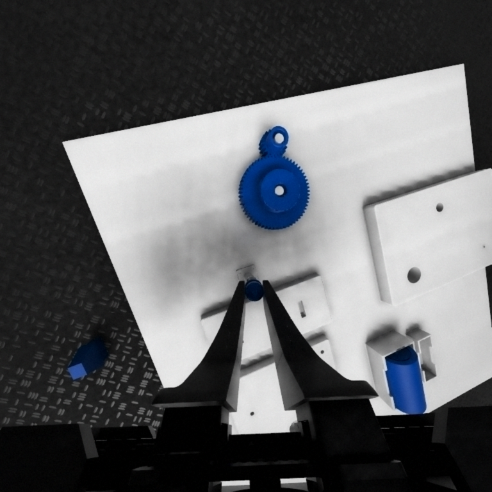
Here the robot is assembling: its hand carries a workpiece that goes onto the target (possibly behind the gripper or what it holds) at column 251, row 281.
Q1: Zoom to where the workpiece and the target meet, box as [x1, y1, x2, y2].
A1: [210, 240, 310, 340]
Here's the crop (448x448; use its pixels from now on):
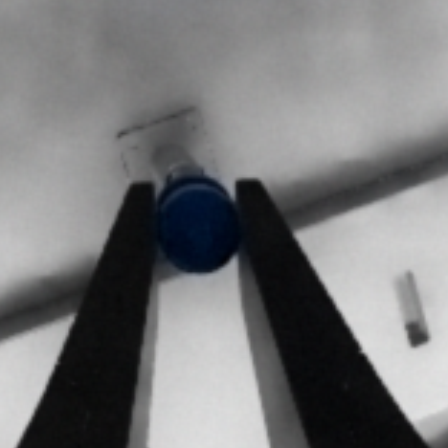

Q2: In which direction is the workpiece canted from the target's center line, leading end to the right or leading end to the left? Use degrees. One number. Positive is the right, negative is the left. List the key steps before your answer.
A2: Leading end at (193,214)
20 mm back along its center line: (202,238)
If it were straight, that would be at (222,256)
The difference has a component of 20.1 px to the left
At about 6.33 px/mm, that's 20.1 / 6.33 = 3.2 mm
Its tail end leans asin(3.2 / 20) = 9° that way, so its leading end points to the right
Answer: 9

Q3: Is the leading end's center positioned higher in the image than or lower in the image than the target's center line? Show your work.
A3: Leading end at (193,214), target at (185,183)
Gap along the axis ≈ 4.1 mm
Pushed straight on, it lands at (188,207)
Its miss has a component of 24.1 px toward the bottom of the picture
Scale that way ≈ 5.32 px/mm
Offset = 24.1 / 5.32 = 4.5 mm
Answer: lower

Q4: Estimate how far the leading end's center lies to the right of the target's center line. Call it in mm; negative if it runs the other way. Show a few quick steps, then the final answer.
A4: Leading end at (193,214), target at (185,183)
Gap along the axis ≈ 4.1 mm
Pushed straight on, it lands at (188,207)
Its miss has a component of 3.1 px to the right
Scale that way ≈ 5.32 px/mm
Offset = 3.1 / 5.32 = 0.6 mm
Answer: 0.6

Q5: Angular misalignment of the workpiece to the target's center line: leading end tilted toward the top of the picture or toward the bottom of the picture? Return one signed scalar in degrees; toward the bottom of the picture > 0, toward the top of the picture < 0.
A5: 8
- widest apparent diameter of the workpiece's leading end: 83 px
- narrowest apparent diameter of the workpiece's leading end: 81 px
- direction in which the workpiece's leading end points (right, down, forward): [-0.02, 0.06, 1.00]
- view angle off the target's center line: 20°
